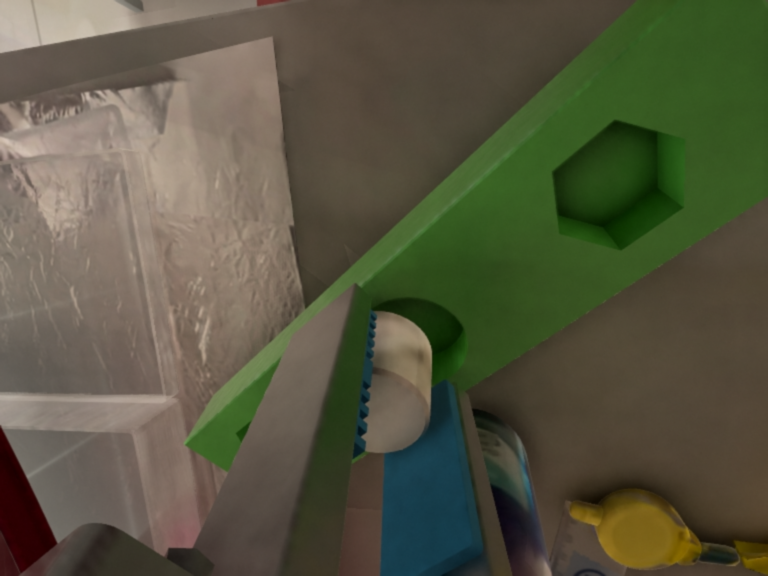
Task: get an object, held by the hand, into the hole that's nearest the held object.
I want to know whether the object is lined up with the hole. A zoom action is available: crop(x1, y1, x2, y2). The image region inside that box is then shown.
crop(240, 200, 540, 500)
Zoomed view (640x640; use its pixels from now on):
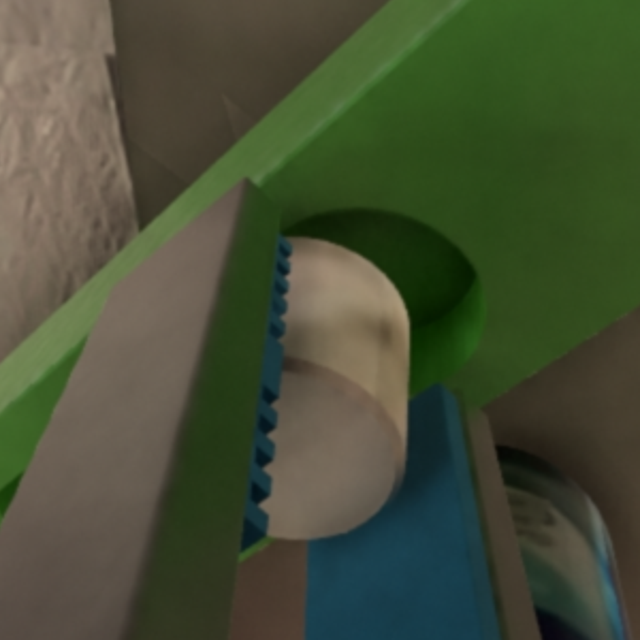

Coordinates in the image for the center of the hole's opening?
(366, 308)

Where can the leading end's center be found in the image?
(304, 325)

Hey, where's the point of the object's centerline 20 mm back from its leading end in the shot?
(283, 438)

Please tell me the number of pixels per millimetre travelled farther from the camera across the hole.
6.2

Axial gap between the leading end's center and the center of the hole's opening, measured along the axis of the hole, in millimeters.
3.4 mm

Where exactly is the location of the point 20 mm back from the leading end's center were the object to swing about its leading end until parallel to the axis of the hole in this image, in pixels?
(284, 439)

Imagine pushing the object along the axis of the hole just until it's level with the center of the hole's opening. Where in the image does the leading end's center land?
(307, 309)

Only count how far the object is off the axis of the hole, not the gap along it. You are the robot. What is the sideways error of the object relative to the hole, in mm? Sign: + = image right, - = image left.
-7.6 mm

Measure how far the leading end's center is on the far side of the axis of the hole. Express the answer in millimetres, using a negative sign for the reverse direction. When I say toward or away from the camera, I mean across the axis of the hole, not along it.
+1.5
